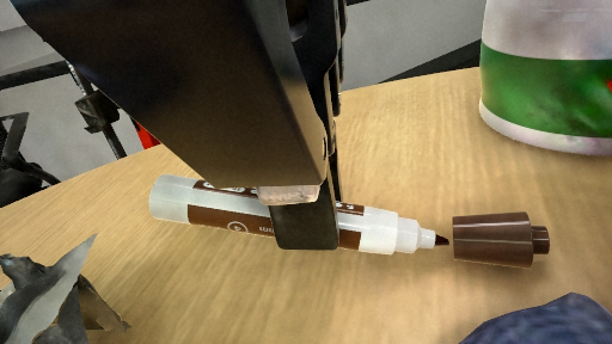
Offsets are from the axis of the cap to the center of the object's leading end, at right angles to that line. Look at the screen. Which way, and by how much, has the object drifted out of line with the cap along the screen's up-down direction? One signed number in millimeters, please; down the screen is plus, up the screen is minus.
+1.7 mm
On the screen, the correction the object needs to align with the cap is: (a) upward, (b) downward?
(a) upward
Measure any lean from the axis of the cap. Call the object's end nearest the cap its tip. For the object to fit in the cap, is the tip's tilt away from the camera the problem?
Yes
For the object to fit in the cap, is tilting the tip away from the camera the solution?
No
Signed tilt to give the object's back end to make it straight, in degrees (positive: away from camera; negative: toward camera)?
+17°
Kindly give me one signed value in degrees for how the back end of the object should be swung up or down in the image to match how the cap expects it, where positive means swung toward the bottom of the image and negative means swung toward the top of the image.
+8°
